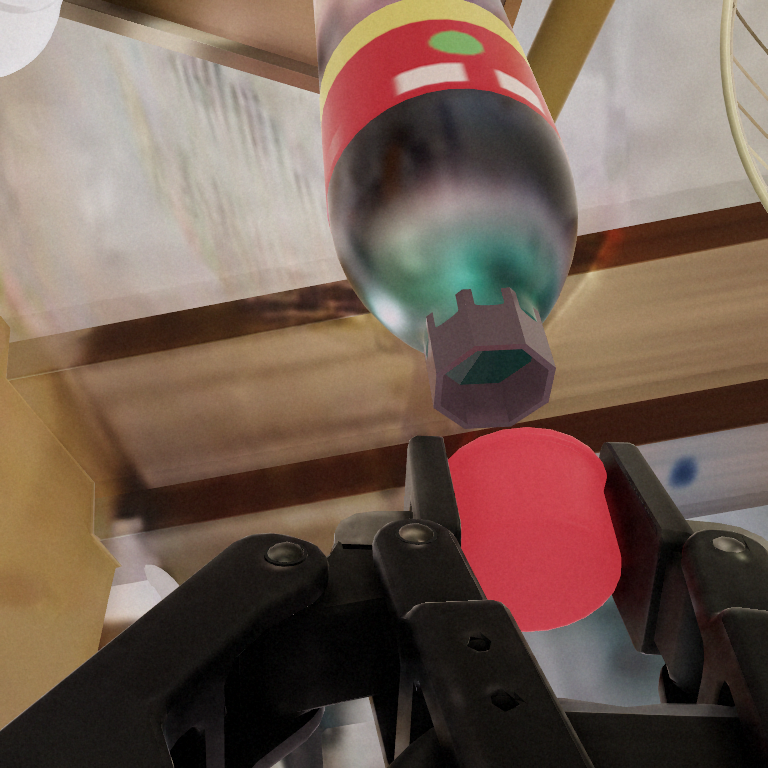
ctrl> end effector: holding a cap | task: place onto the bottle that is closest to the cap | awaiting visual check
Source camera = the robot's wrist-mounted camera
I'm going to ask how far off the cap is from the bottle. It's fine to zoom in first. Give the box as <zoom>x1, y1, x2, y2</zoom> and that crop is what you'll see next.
<zoom>260, 220, 720, 680</zoom>
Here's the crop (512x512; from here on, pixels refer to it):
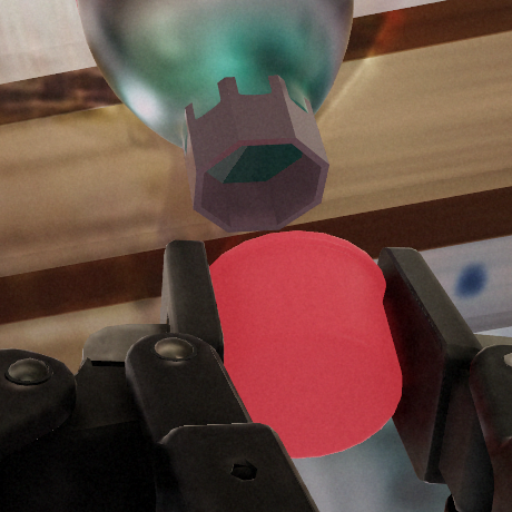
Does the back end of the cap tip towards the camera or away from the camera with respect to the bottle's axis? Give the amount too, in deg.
9° towards
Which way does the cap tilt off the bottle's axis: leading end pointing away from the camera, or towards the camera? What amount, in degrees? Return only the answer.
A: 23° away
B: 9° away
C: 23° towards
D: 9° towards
B
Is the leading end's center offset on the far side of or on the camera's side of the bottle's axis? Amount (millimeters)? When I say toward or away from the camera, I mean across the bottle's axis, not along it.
3.9 mm to the far side
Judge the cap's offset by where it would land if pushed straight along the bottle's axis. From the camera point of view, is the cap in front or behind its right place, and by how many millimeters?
Behind, 3.9 mm
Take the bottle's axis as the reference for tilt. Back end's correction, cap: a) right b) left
a
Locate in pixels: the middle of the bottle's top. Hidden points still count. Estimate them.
[259, 187]
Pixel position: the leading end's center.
[288, 304]
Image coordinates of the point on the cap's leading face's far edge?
[304, 369]
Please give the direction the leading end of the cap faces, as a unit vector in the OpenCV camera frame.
[0.01, -0.60, 0.80]
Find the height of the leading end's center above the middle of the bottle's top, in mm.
24.0
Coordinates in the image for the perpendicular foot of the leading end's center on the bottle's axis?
[286, 290]
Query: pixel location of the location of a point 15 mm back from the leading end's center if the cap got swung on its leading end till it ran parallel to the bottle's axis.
[308, 379]
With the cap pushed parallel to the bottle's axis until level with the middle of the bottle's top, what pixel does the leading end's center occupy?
[262, 201]
